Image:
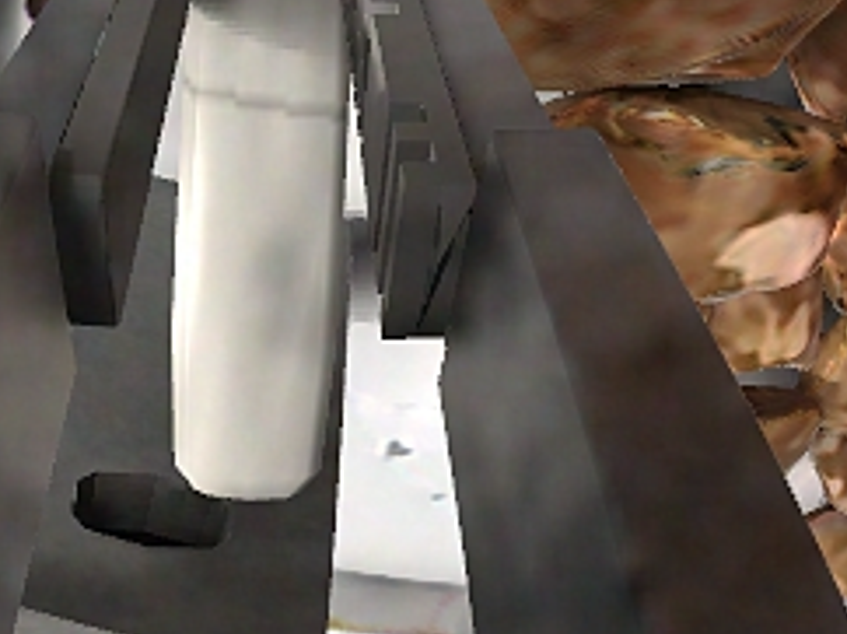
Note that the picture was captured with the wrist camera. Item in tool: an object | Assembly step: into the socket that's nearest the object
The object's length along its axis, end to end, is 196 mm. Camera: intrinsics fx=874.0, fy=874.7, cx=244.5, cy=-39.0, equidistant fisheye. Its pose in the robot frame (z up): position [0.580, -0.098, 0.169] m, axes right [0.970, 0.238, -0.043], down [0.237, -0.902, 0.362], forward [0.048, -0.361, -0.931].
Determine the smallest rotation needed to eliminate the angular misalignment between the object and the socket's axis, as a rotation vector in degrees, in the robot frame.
[15, 1, -9]
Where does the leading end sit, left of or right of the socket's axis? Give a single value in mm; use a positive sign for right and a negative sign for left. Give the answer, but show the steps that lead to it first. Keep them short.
Leading end at x=245, y=491, socket at x=152, y=509
Gap along the axis ≈ 8.6 mm
Pushed straight in, it lands at x=234, y=521
Its miss has a component of 80.8 px right
Scale that way ≈ 7.0 px/mm
Offset = 80.8 / 7.0 = 11.5 mm
Final answer: 11.5
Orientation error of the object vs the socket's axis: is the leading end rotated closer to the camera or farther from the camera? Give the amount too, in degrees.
Closer, 14 degrees
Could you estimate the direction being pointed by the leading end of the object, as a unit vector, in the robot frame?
[0.20, -0.94, 0.26]
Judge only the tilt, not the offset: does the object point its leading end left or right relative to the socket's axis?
Right
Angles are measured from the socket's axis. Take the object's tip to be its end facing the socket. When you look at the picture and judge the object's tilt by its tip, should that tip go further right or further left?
The tip should go further left.
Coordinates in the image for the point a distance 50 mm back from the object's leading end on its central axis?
x=266, y=157
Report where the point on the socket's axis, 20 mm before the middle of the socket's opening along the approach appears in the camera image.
x=172, y=431
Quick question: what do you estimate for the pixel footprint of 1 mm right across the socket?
7.0
